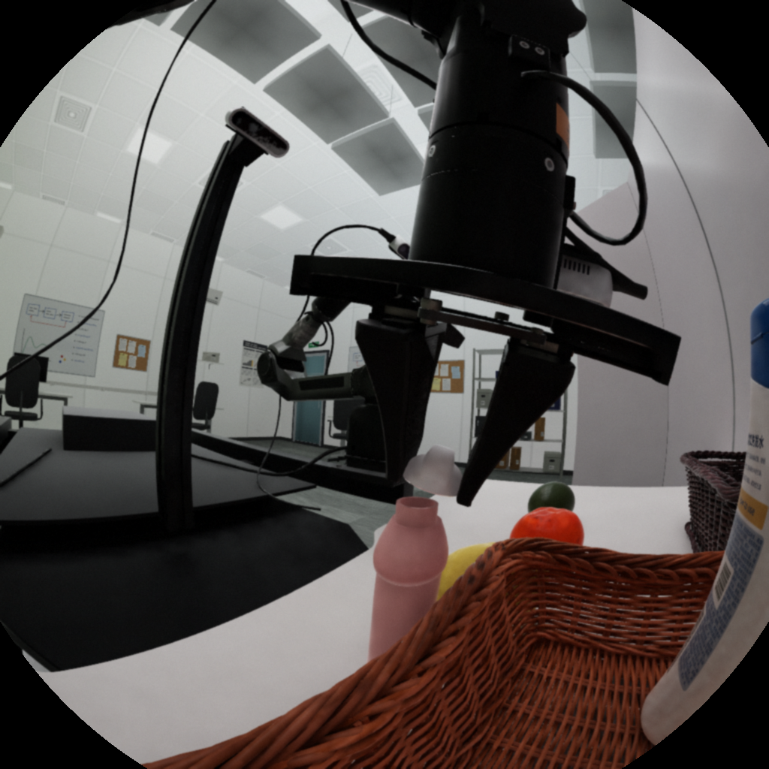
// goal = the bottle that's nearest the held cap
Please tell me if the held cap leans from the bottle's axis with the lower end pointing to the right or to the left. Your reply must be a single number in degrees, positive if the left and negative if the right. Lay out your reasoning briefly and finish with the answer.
Lower end at (430, 485)
10 mm back along its center line: (437, 465)
If it were straight, that would be at (431, 464)
The difference has a component of 5.9 px to the right
At about 2.14 px/mm, that's 5.9 / 2.14 = 2.8 mm
Its top leans asin(2.8 / 10) = 16° that way, so its lower end points to the left
So: 16
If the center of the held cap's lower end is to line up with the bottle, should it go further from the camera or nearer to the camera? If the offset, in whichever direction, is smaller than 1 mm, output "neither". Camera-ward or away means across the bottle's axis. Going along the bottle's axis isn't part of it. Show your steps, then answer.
Lower end at (430, 485), bottle at (417, 502)
Gap along the axis ≈ 6.6 mm
Pushed straight on, it lands at (429, 498)
Its miss has a component of 4.4 px further from the camera
Scale that way ≈ 0.6 px/mm
Offset = 4.4 / 0.6 = 7.3 mm
So: nearer
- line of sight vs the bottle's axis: 73°
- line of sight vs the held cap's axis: 76°
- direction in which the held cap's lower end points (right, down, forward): [-0.32, 0.95, -0.02]
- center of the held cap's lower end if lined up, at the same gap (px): (418, 488)
